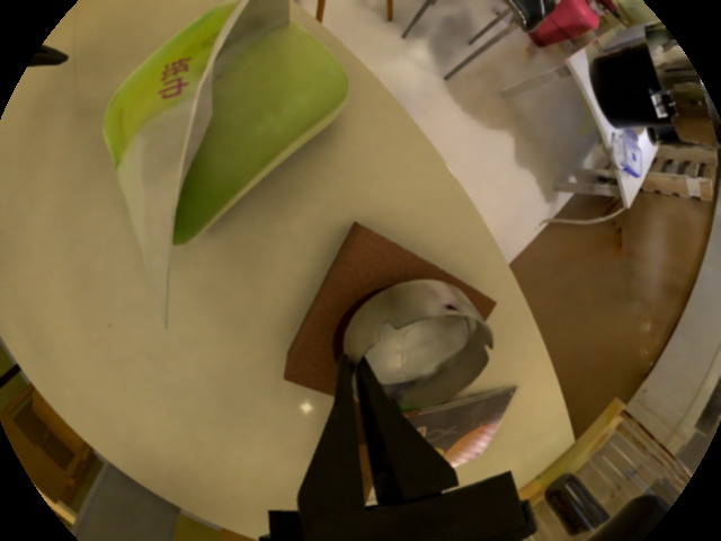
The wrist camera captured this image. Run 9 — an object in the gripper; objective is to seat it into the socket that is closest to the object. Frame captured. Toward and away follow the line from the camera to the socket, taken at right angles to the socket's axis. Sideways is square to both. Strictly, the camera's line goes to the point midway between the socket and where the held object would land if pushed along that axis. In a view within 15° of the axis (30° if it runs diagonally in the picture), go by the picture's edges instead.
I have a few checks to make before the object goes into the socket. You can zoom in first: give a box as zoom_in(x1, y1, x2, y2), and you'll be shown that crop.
zoom_in(250, 180, 530, 460)
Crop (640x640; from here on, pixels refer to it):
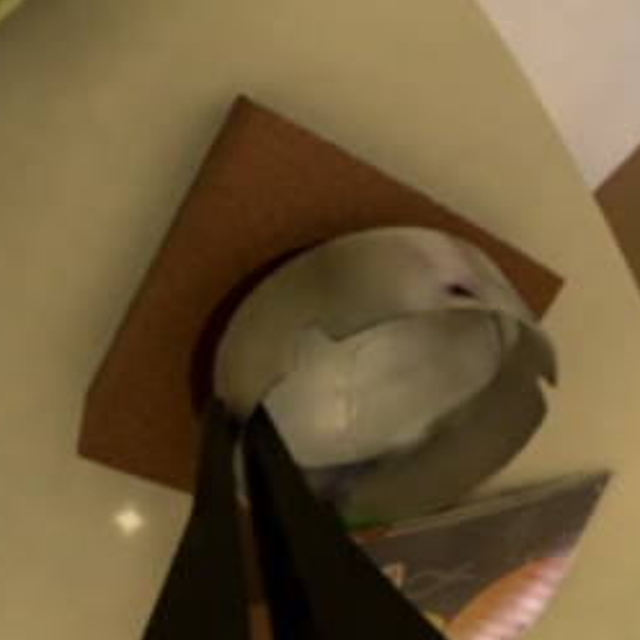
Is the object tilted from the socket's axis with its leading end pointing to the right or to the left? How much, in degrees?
7 degrees right
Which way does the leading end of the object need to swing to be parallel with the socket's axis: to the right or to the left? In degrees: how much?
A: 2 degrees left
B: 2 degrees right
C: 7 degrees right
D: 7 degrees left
D
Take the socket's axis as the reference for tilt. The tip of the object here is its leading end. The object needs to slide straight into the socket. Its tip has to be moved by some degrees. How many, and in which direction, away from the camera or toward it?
12 degrees, away from the camera.
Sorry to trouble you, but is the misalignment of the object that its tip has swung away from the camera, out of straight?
No
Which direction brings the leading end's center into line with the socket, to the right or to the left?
left
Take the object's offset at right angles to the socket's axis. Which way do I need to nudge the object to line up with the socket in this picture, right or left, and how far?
Left, 10.7 mm
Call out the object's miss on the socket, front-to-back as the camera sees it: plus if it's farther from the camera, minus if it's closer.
-7.5 mm
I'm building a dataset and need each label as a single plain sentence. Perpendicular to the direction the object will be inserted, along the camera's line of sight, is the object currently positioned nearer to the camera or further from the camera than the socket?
It is positioned nearer to the camera.
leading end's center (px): (367, 354)
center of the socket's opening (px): (334, 375)
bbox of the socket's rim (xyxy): [189, 239, 464, 484]
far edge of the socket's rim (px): (387, 462)
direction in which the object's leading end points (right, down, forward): [-0.15, -0.49, 0.86]
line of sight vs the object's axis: 48 degrees
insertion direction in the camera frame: [-0.15, -0.27, 0.95]
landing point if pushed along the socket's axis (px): (356, 337)
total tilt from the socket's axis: 14 degrees
